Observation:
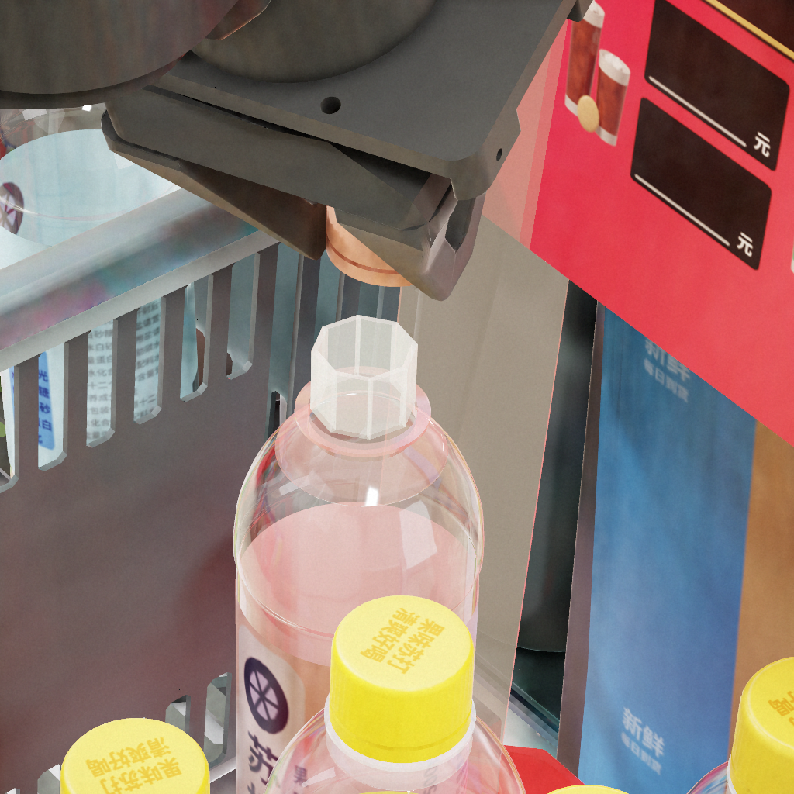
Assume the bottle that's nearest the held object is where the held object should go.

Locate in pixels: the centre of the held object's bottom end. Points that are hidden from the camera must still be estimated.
(393, 245)

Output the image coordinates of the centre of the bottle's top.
(364, 347)

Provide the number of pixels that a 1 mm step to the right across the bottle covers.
4.4

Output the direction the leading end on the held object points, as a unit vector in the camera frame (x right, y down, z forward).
[-0.02, 0.77, 0.64]

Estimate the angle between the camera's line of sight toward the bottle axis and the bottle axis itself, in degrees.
51.1°

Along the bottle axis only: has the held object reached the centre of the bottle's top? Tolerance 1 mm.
No

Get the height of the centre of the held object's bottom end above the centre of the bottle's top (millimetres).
33 mm

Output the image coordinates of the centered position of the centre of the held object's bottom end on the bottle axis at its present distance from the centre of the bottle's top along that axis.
(368, 230)

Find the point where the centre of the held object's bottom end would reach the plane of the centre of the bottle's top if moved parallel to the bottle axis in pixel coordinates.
(388, 362)

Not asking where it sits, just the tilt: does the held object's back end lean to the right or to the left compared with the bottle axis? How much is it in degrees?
Left, 0.5°

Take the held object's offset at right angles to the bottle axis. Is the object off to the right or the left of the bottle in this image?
The right

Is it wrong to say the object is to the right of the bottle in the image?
No

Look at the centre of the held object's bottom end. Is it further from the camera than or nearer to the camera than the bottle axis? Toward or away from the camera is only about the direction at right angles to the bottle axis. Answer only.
Nearer

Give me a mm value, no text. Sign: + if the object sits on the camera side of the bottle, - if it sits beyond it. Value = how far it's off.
5
